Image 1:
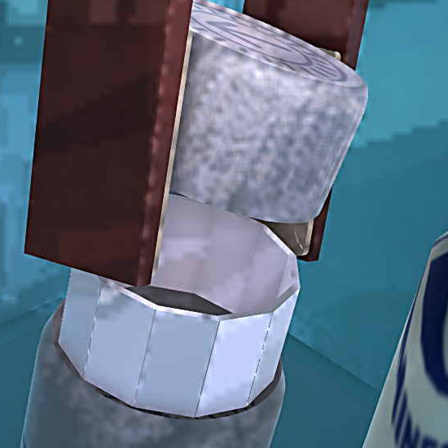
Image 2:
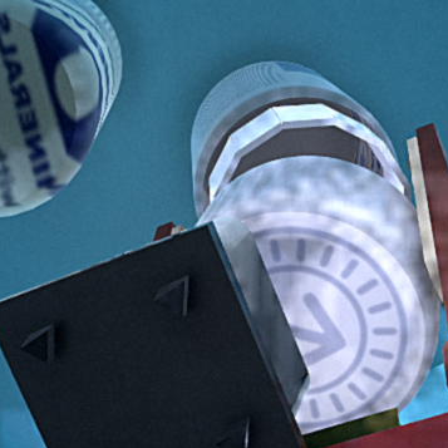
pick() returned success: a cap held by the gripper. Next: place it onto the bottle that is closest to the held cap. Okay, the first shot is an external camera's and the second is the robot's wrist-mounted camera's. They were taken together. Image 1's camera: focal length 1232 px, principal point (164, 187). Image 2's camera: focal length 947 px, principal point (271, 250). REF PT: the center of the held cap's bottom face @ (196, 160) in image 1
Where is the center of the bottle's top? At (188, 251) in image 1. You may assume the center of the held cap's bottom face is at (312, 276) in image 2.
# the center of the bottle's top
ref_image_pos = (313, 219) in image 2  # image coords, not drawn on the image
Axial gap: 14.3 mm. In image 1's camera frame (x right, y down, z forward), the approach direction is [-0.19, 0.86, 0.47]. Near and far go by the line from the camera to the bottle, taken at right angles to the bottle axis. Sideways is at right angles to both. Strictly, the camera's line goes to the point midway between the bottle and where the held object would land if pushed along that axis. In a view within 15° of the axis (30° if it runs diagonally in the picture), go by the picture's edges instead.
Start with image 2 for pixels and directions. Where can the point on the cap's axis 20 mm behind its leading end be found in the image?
(298, 322)
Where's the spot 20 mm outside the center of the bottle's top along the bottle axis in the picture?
(328, 248)
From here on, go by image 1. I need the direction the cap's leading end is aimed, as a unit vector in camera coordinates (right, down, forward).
[-0.37, 0.89, 0.28]
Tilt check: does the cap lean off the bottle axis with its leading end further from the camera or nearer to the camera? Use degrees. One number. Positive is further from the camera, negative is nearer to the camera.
-12
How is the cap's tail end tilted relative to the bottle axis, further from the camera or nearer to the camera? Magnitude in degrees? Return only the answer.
further, 12°
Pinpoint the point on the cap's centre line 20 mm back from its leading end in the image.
(240, 56)
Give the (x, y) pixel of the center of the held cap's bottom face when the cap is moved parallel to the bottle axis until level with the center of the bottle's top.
(181, 229)
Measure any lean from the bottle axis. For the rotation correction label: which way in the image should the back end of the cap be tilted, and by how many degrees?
Left, 9°
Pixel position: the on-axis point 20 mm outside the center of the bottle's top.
(212, 152)
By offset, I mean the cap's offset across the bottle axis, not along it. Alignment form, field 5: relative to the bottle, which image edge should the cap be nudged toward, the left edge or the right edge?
Right edge
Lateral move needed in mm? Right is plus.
2.3 mm
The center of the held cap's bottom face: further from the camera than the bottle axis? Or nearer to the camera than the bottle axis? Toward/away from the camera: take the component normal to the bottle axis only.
further
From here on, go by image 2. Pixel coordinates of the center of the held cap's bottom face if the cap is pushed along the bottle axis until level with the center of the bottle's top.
(303, 254)
